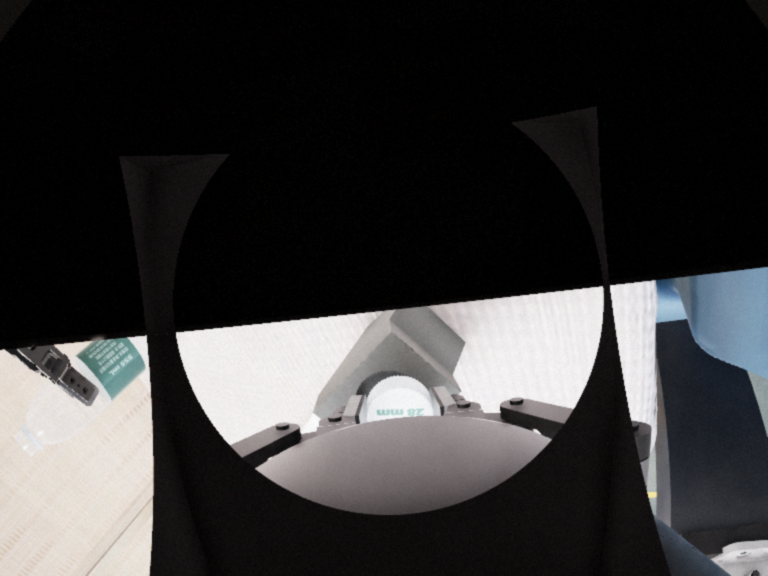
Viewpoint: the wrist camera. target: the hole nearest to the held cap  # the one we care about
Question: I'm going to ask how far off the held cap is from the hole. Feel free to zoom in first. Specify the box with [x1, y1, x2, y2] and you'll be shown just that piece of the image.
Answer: [320, 320, 470, 470]
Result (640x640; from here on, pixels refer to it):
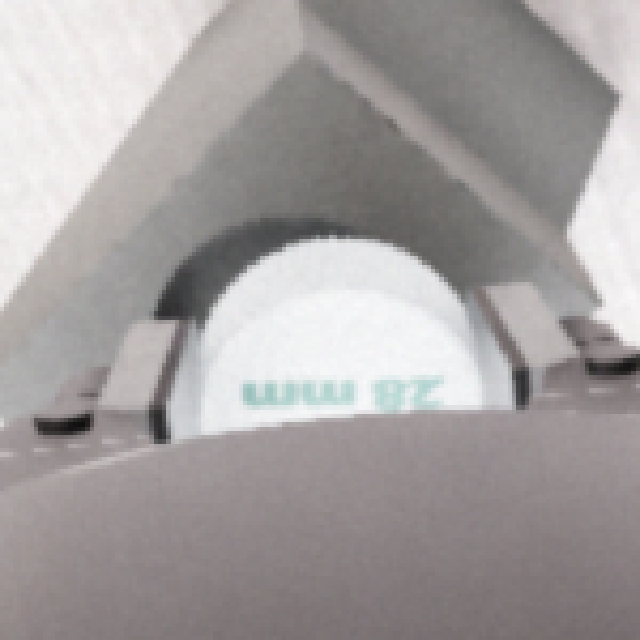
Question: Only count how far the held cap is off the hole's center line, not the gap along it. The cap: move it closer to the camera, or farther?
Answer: Farther
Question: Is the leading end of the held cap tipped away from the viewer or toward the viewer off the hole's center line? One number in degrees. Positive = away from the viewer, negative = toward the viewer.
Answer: 0
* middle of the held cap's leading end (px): (337, 364)
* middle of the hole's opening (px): (289, 343)
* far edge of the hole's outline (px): (303, 462)
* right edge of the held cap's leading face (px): (476, 348)
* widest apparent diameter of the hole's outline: 273 px
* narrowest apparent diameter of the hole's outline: 245 px
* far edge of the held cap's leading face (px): (350, 484)
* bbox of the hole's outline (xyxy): [152, 216, 425, 462]
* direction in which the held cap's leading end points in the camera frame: [-0.01, -0.14, 0.99]
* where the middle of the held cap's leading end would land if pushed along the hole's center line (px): (330, 317)
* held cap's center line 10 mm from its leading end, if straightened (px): (343, 404)
